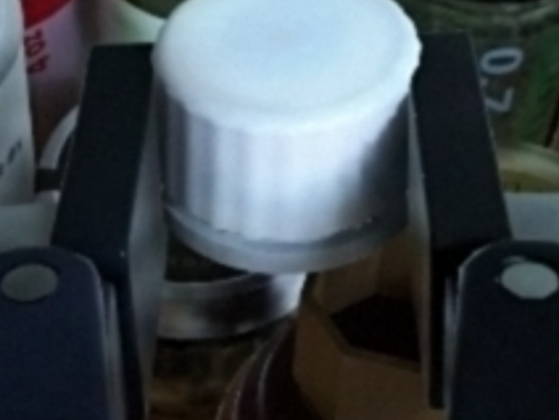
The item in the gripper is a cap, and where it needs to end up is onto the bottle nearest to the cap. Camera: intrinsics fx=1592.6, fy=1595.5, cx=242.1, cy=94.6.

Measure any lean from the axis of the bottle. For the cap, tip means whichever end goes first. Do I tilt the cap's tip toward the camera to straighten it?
No.
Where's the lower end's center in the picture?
[288, 179]
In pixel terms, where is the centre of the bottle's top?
[403, 284]
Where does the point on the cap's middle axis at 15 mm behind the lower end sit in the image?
[285, 71]
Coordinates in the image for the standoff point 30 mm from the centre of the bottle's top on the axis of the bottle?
[432, 108]
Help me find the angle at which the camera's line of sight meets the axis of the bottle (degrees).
37.9°
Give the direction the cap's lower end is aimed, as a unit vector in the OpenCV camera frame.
[0.04, 0.78, 0.62]
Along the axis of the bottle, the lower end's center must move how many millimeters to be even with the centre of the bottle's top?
16 mm
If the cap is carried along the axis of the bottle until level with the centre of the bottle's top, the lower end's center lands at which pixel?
[281, 271]
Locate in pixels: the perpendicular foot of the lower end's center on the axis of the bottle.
[418, 193]
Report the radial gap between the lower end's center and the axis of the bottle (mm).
14 mm
